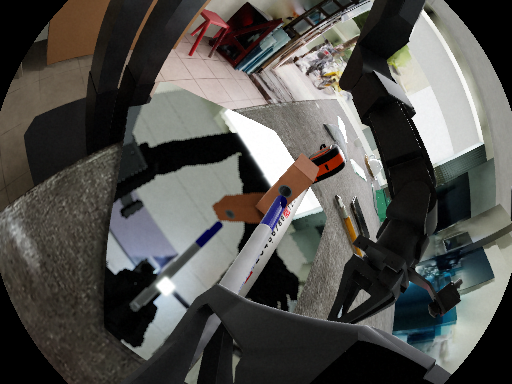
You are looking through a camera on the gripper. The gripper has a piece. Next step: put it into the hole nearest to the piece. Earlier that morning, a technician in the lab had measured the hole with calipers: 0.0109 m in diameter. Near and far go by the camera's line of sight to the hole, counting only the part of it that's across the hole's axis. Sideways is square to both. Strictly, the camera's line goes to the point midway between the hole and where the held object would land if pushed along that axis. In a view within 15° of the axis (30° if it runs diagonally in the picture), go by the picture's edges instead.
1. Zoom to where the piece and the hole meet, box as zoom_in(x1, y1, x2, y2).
zoom_in(240, 160, 340, 260)
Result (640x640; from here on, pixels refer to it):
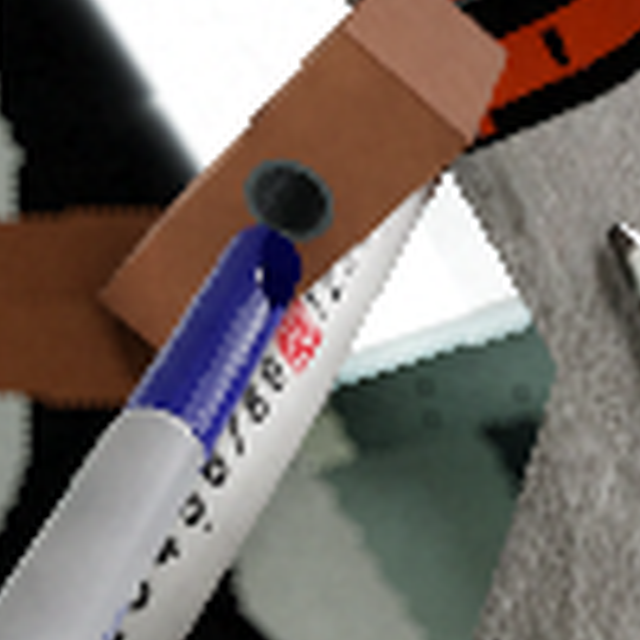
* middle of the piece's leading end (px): [265, 260]
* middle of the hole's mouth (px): [288, 200]
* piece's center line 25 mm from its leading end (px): [202, 372]
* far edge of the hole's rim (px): [272, 226]
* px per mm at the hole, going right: 7.1
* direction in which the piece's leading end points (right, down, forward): [0.39, -0.45, 0.80]
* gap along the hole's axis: 17.6 mm
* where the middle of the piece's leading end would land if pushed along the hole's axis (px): [310, 190]
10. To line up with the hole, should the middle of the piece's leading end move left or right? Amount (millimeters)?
1.7 mm left
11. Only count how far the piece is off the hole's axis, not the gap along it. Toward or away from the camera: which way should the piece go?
Away from the camera
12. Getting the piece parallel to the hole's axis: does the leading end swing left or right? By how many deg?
2° right
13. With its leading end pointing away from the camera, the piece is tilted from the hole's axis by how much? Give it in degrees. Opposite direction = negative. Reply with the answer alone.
+6
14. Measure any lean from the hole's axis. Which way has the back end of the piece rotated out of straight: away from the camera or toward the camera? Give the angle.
Toward the camera, 6°
